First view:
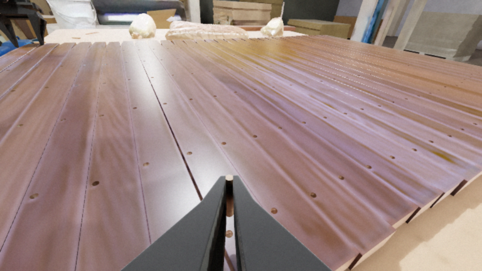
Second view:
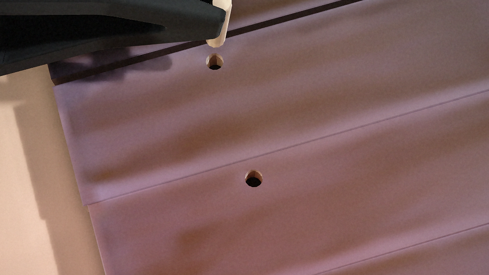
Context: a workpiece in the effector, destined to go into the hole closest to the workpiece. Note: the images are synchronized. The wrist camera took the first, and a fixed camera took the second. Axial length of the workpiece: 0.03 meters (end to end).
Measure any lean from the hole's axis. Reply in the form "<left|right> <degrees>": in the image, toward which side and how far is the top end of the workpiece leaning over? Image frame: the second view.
right 4
